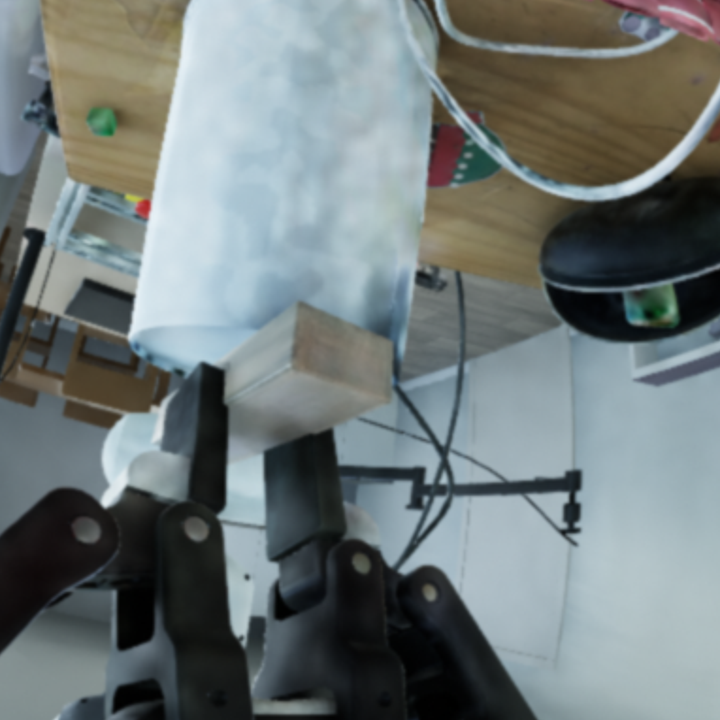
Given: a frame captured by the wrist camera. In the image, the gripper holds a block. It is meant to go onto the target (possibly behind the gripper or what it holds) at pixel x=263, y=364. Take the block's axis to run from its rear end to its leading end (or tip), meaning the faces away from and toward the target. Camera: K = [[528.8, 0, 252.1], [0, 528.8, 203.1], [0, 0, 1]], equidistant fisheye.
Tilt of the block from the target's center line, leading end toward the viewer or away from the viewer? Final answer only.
away
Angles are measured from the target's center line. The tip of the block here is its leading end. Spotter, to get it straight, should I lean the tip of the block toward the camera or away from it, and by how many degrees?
Toward the camera, 12.4°
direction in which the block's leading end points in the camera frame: [0.16, -0.71, 0.68]
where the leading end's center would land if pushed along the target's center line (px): (263,342)
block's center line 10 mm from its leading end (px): (251,413)
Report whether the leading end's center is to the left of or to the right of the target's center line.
left
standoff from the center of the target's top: 9.5 mm
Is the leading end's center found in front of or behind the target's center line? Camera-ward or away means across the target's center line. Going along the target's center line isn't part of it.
in front
